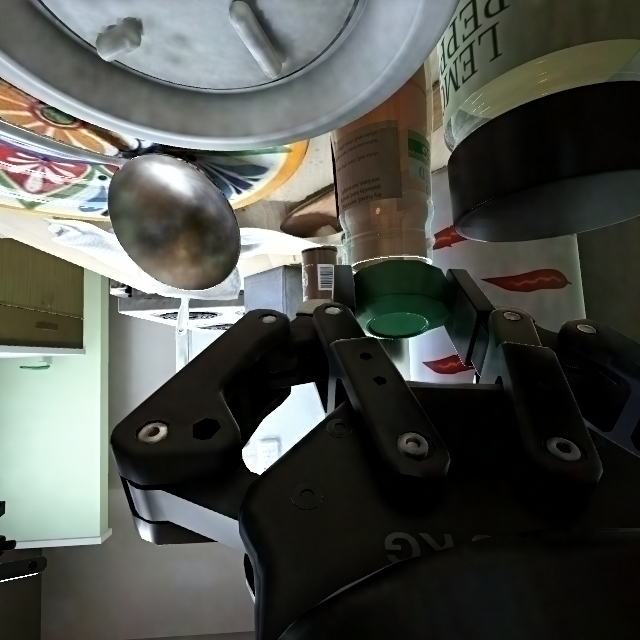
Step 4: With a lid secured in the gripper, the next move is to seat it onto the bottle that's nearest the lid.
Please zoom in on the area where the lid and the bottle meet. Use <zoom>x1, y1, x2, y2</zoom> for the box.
<zoom>280, 190, 470, 380</zoom>
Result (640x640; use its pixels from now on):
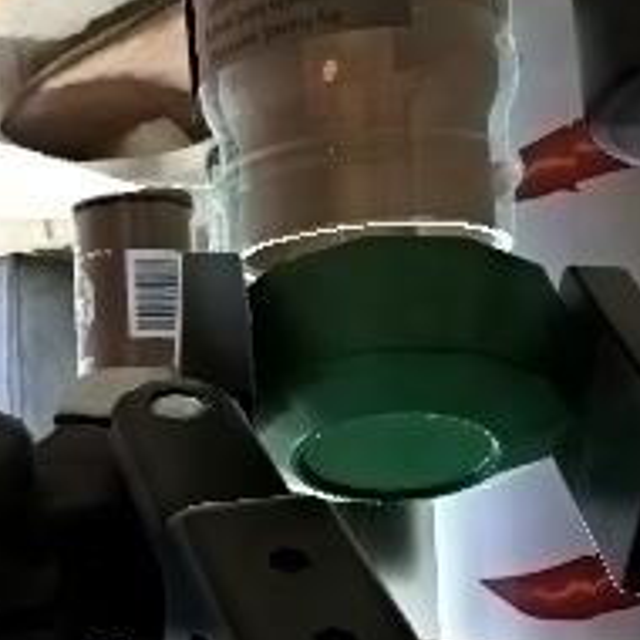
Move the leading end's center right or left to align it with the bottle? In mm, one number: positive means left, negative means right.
2
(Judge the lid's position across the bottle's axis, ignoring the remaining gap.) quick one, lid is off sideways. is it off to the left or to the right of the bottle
to the right
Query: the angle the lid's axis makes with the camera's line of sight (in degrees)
59.5 degrees
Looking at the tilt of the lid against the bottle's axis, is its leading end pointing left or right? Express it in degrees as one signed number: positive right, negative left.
0.1
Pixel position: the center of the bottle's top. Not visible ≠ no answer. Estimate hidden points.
[368, 257]
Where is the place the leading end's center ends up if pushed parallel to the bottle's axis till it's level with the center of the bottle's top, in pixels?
[384, 256]
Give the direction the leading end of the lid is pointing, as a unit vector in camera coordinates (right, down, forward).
[0.03, -0.90, 0.44]
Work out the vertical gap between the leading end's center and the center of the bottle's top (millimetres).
9 mm
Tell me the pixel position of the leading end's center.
[388, 329]
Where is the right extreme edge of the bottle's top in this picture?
[517, 244]
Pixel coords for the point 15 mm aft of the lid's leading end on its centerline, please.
[396, 441]
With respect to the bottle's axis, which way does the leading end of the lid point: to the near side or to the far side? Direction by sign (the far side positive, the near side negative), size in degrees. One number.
21.2
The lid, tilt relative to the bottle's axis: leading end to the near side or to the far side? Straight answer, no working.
Far side
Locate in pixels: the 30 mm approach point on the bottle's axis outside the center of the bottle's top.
[384, 503]
